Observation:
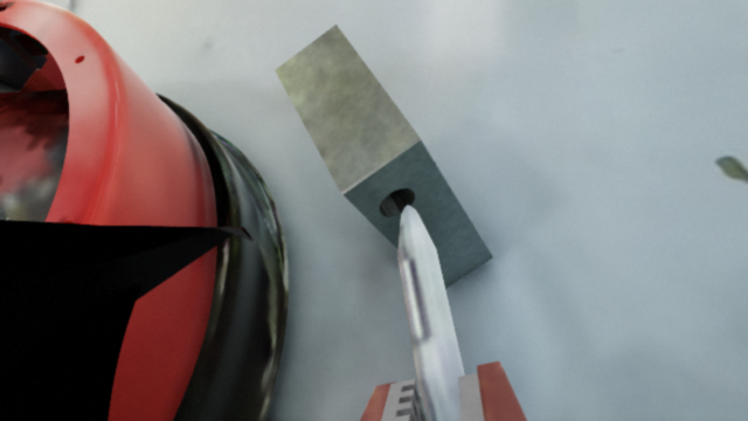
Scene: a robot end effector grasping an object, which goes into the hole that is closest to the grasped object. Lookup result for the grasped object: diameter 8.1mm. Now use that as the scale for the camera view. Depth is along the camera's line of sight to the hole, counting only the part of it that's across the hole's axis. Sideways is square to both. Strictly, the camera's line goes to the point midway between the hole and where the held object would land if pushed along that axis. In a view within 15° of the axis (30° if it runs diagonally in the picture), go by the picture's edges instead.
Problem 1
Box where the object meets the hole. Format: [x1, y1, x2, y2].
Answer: [340, 180, 520, 360]
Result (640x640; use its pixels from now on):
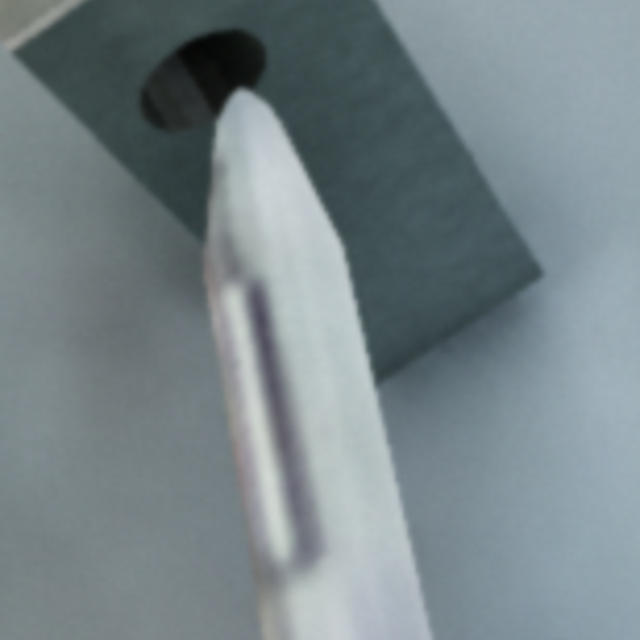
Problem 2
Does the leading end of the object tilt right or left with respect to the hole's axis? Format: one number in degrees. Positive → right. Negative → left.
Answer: 16
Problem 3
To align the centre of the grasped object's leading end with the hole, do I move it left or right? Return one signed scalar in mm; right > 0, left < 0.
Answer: -1.6
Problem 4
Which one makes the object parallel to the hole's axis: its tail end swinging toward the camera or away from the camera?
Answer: Away
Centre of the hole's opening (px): (203, 81)
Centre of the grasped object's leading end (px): (240, 94)
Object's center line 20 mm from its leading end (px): (291, 354)
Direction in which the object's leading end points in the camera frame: [-0.10, -0.73, 0.67]
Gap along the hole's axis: 2.0 mm
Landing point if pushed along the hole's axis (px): (226, 71)
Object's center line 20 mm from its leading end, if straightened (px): (396, 337)
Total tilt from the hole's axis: 18°
